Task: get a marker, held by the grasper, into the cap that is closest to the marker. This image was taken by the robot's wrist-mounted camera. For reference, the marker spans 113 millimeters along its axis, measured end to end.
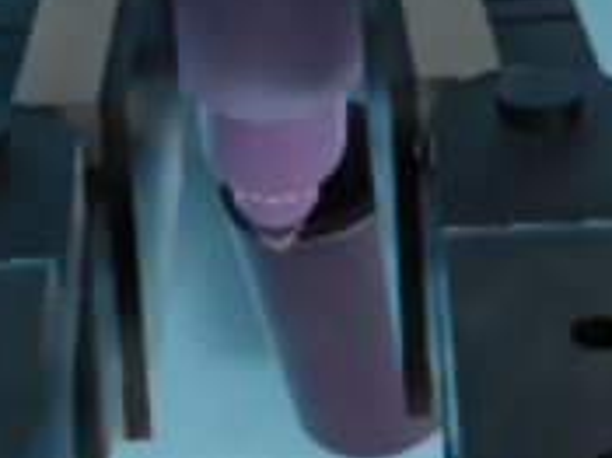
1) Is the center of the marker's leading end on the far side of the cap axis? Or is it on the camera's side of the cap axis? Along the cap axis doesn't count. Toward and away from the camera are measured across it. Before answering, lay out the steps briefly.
Leading end at [278, 243], cap at [312, 166]
Gap along the axis ≈ 0.8 mm
Pushed straight in, it lands at [280, 249]
Its miss has a component of 68.3 px towards the camera
Scale that way ≈ 8.21 px/mm
Offset = 68.3 / 8.21 = 8.3 mm
Answer: camera's side
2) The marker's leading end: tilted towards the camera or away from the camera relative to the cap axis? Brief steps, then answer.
If it were straight, the marker would be seen about 44° from end-on
It's seen about 37° from end-on
Its tail end leans 44 - 37 = 7° towards the camera, so its leading end points away from the camera
Answer: away
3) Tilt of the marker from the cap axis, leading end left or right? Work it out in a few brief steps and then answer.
Leading end at [278, 243]
20 mm back along its center line: [271, 89]
If it were straight, that would be at [226, 79]
The difference has a component of 40.5 px right
At about 12.23 px/mm, that's 40.5 / 12.23 = 3.3 mm
Its tail end leans asin(3.3 / 20) = 9° that way, so its leading end points left
Answer: left
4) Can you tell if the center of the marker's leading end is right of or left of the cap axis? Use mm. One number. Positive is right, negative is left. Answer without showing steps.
-4.9
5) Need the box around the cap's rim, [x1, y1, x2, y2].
[244, 115, 379, 220]
